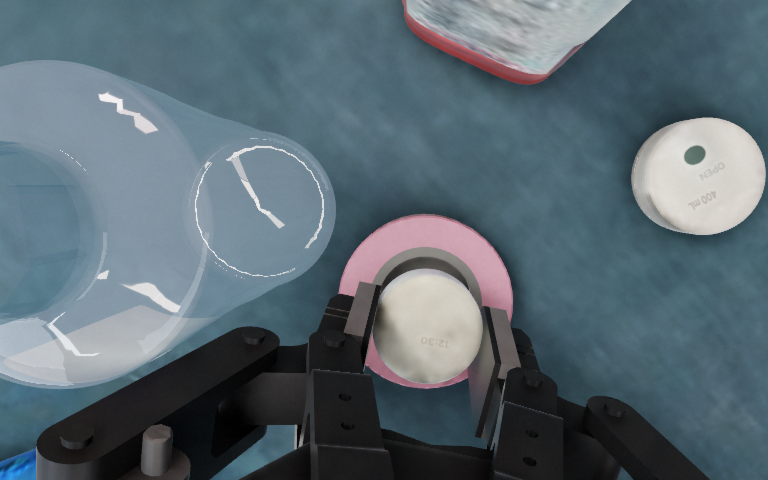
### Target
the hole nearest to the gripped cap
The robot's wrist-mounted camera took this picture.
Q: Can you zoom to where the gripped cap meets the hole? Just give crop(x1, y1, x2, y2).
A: crop(290, 220, 510, 440)
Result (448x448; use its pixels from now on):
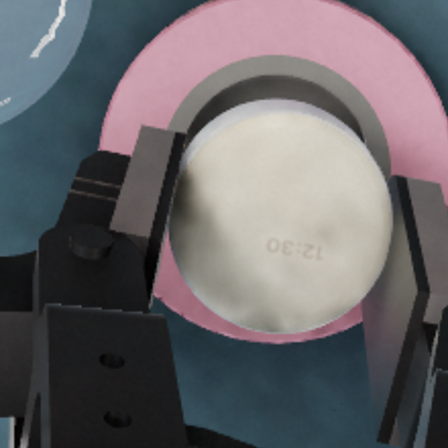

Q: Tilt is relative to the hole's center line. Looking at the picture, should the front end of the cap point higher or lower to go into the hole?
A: higher

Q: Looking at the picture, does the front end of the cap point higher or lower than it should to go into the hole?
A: lower

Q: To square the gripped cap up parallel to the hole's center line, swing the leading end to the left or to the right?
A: right

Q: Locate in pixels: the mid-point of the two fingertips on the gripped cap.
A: x=275, y=230

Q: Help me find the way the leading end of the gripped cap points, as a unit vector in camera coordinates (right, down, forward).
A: [0.01, -0.05, 1.00]

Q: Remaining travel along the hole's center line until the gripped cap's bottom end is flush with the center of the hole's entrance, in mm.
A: Unclear from nearly end-on: probably 26 to 51 mm. A look from the side would settle it.

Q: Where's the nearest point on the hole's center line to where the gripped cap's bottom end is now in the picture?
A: x=276, y=205

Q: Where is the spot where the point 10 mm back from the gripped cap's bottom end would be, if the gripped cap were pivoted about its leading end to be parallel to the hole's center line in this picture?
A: x=276, y=215

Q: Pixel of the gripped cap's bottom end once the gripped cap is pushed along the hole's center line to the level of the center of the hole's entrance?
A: x=274, y=166
